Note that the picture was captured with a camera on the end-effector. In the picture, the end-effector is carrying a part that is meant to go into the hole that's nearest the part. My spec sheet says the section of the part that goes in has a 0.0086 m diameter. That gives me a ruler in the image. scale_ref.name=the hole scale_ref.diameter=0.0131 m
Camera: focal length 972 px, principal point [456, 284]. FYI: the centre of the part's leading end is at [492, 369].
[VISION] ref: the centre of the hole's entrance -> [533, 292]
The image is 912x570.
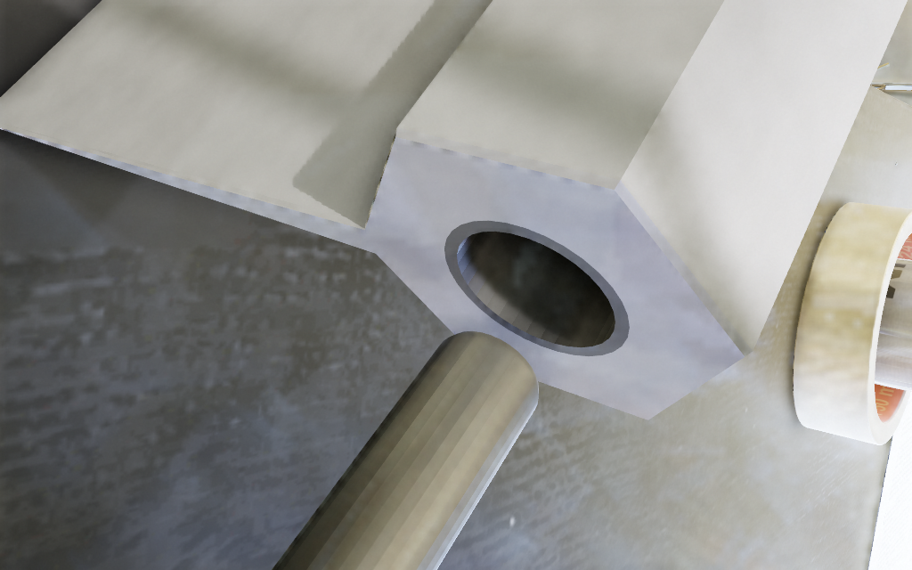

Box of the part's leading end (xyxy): [443, 325, 543, 411]
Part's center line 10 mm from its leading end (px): [427, 465]
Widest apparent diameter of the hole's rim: 176 px
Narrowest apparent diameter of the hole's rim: 85 px
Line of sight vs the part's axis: 53°
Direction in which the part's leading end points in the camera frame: [0.47, -0.61, 0.64]
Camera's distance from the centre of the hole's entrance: 7.3 cm
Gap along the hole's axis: 5 mm
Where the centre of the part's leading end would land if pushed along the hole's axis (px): [524, 314]
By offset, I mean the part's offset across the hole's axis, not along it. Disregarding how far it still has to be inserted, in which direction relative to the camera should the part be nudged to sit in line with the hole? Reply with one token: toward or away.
toward
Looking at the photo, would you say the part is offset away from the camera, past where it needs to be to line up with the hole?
Yes
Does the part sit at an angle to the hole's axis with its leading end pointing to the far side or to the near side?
Far side
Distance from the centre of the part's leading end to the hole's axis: 4 mm
